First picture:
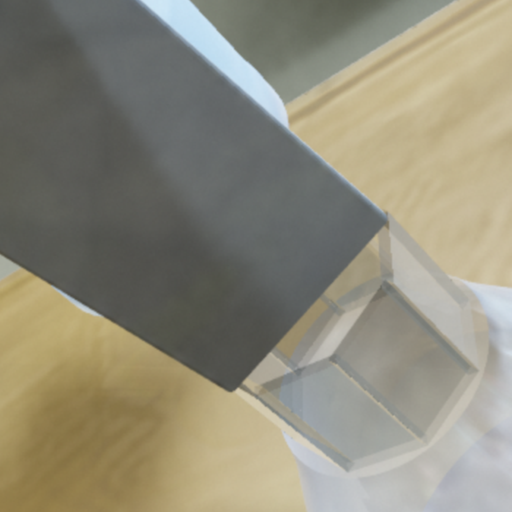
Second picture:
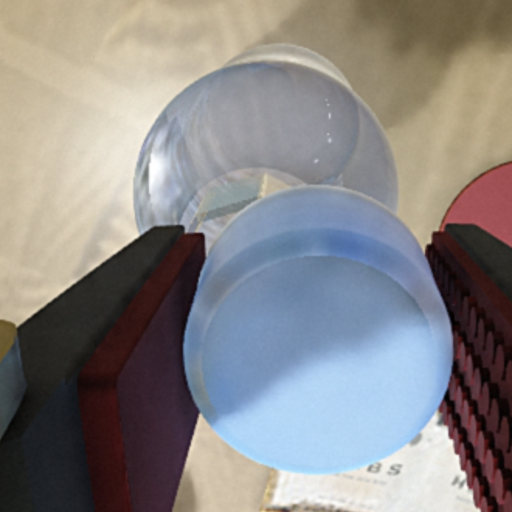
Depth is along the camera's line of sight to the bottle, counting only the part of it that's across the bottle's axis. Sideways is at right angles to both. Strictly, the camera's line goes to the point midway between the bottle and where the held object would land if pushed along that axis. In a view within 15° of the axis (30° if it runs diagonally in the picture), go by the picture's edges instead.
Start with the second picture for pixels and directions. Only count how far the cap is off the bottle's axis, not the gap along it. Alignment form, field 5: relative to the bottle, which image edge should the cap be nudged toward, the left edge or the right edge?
Left edge
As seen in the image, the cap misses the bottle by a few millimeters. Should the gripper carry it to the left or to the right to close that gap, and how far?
To the left, 9.4 mm
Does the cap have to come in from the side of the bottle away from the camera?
No
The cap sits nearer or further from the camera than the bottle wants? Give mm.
Nearer, 2.7 mm.
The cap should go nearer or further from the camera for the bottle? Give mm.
Further, 2.7 mm.
